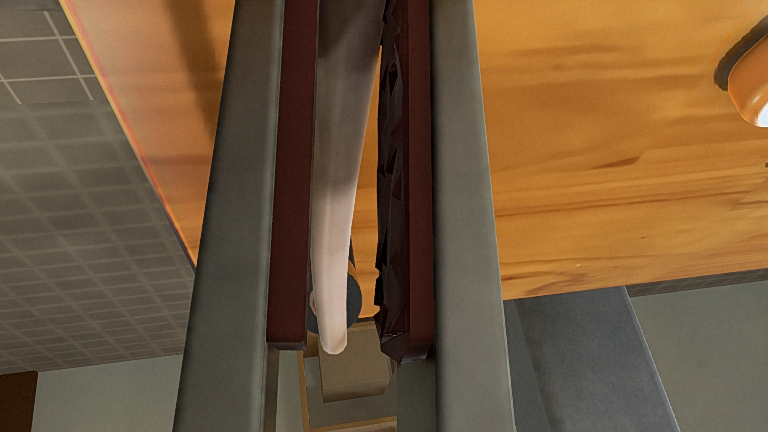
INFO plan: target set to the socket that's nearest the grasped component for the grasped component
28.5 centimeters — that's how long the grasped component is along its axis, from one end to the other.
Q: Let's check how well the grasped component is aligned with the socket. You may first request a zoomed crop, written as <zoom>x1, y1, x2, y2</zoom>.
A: <zoom>230, 260, 400, 430</zoom>
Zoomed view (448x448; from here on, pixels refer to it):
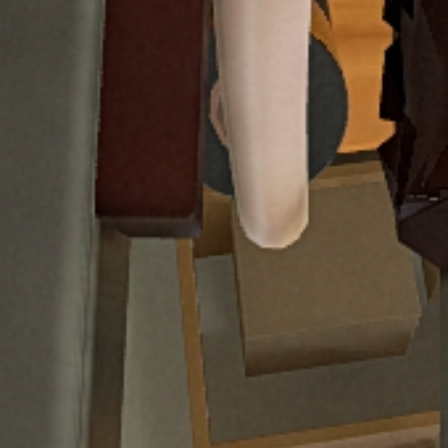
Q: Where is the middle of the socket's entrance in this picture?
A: (256, 108)
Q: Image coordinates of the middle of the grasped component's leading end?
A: (273, 213)
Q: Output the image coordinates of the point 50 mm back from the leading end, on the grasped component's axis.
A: (265, 79)
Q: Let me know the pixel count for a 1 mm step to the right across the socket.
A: 7.1
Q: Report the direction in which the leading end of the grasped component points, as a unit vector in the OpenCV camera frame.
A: [-0.06, 0.45, 0.89]
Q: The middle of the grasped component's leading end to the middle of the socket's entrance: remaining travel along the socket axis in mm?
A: Unclear when looking along the axis: about 15 to 39 mm. A side view would settle it.
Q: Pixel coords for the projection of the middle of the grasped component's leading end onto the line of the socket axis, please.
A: (253, 145)
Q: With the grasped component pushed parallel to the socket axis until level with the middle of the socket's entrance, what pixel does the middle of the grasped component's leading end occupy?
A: (274, 169)
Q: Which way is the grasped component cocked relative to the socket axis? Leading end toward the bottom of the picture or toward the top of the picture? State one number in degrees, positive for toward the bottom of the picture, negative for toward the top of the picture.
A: 29
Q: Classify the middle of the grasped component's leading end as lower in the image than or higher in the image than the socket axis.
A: lower
